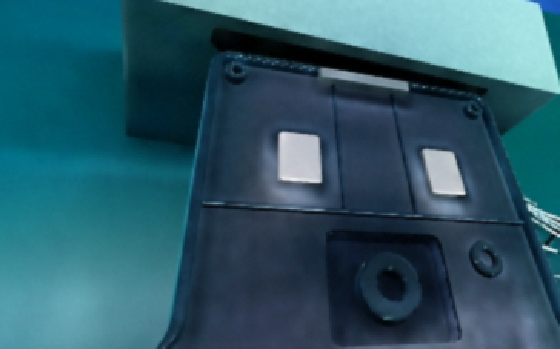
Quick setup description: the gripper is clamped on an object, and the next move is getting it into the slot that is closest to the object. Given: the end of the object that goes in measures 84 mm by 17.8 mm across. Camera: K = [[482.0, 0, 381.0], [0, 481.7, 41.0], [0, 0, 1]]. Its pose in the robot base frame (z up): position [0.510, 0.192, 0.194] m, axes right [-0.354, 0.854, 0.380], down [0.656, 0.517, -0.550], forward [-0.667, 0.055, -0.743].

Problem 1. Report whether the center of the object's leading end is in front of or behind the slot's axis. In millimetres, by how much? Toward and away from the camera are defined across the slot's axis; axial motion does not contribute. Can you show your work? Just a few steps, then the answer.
Leading end at (354,90), slot at (354,75)
Gap along the axis ≈ 4.3 mm
Pushed straight in, it lands at (354,78)
Its miss has a component of 2.9 px away from the viewer
Scale that way ≈ 1.75 px/mm
Offset = 2.9 / 1.75 = 1.7 mm
Answer: 1.7 mm behind
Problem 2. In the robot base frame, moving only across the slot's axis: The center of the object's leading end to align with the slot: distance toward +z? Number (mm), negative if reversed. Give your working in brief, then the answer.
Move to the right ≈ -0.3 mm, along [-0.36, 0.87, 0.32]
Move away from the viewer ≈ -1.6 mm, along [-0.12, 0.29, -0.95]
z: -0.3 × 0.32 + -1.6 × -0.95 = 1.4 mm
Answer: 1.4
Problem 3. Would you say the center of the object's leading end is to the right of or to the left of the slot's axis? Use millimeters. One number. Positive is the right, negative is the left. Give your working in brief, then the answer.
Leading end at (354,90), slot at (354,75)
Gap along the axis ≈ 4.3 mm
Pushed straight in, it lands at (354,78)
Its miss has a component of 0.8 px to the right
Scale that way ≈ 3.29 px/mm
Offset = 0.8 / 3.29 = 0.2 mm
Answer: 0.2
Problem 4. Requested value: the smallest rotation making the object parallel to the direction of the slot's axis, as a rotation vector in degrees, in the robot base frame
[-5, 11, -4]
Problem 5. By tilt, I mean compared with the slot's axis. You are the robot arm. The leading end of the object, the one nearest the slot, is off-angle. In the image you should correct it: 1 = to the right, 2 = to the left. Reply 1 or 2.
1
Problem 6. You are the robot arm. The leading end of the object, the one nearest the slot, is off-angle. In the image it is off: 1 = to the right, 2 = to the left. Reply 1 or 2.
2
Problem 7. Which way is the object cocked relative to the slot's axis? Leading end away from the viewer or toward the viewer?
away
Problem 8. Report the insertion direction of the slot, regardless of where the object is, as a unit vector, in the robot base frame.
[-0.92, -0.38, 0.00]
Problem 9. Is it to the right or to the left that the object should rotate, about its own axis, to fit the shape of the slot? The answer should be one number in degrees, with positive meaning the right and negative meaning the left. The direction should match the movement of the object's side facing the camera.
-1
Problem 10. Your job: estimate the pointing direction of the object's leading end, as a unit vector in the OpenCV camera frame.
[-0.14, -0.68, 0.72]
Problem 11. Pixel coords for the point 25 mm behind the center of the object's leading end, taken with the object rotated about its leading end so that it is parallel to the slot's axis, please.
(351,170)
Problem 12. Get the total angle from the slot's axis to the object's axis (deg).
13
